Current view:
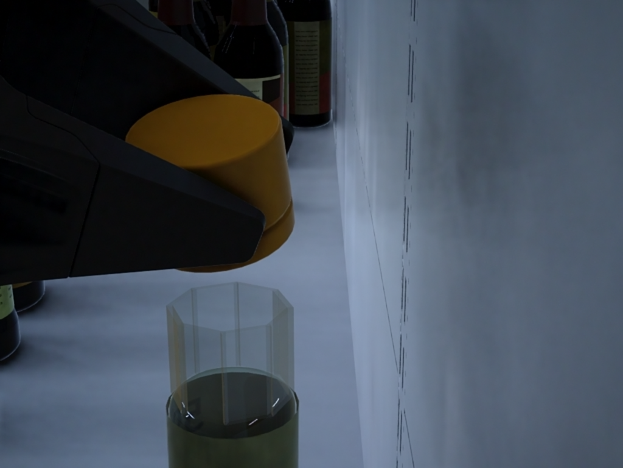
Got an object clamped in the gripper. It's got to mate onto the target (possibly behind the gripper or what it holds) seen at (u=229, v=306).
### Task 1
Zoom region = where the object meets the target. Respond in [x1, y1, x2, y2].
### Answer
[80, 0, 450, 370]
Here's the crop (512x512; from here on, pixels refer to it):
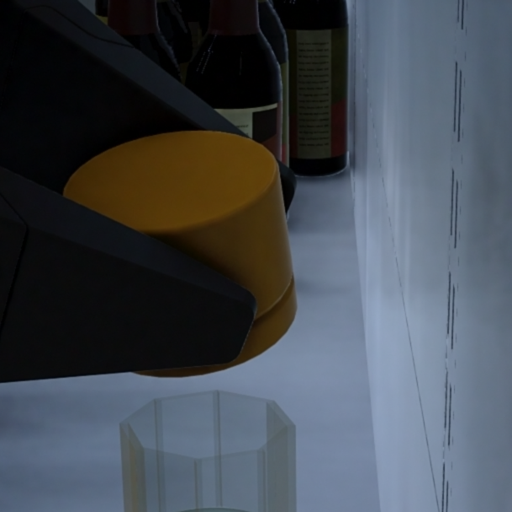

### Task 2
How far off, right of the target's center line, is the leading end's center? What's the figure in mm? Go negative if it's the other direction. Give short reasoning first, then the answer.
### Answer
Leading end at [193, 318], target at [206, 424]
Gap along the axis ≈ 17.3 mm
Pushed straight on, it lands at [196, 418]
Its miss has a component of 9.4 px left
Scale that way ≈ 6.16 px/mm
Offset = 9.4 / 6.16 = 1.5 mm
=> -1.5

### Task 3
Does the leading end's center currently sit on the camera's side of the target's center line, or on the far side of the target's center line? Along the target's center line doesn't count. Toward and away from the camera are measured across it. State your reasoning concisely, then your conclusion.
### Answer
Leading end at [193, 318], target at [206, 424]
Gap along the axis ≈ 17.3 mm
Pushed straight on, it lands at [196, 418]
Its miss has a component of 6.6 px away from the camera
Scale that way ≈ 2.51 px/mm
Offset = 6.6 / 2.51 = 2.6 mm
=> Far side

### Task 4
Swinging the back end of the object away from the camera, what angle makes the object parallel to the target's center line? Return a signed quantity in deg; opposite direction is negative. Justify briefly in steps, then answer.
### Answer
If it were straight, the object would be seen about 70° from end-on
It's seen about 58° from end-on
Its back end leans 70 - 58 = 12° towards the camera, so its leading end points away from the camera
=> 12
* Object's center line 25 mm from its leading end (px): [168, 179]
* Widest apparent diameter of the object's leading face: 211 px
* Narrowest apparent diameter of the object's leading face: 112 px
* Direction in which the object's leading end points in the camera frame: [0.10, 0.84, 0.54]
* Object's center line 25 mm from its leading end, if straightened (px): [188, 165]
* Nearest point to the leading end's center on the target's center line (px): [203, 324]
